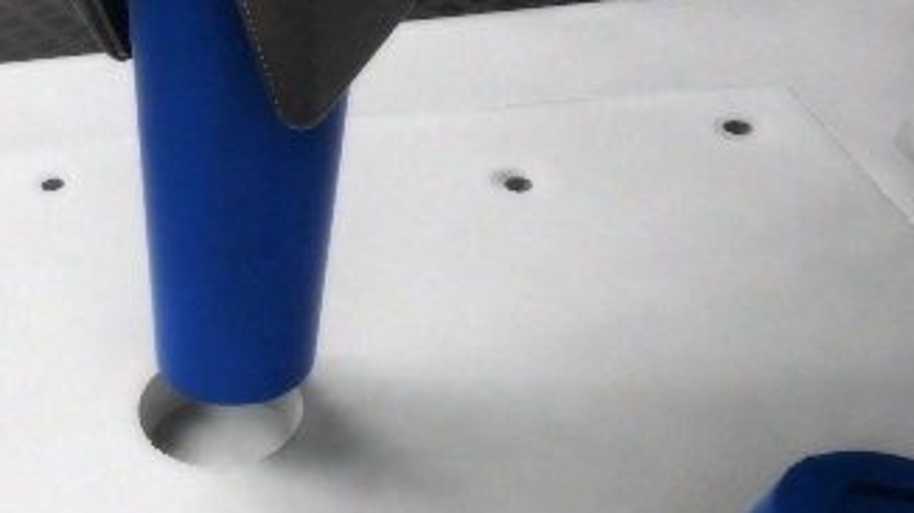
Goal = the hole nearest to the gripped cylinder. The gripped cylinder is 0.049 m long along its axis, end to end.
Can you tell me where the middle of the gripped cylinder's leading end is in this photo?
[234, 354]
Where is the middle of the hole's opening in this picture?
[219, 404]
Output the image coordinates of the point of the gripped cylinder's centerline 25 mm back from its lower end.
[241, 90]
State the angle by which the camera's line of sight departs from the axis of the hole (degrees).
44°
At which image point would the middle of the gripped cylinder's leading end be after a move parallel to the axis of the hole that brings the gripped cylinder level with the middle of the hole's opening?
[234, 396]
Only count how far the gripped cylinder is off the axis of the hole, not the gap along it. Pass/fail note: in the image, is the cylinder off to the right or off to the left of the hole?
Off to the right
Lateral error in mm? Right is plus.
1.6 mm
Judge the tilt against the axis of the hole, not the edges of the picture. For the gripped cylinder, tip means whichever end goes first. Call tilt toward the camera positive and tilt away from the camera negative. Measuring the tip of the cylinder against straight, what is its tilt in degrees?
+3°
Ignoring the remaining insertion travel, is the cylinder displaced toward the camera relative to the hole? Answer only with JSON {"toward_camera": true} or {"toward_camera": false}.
{"toward_camera": false}
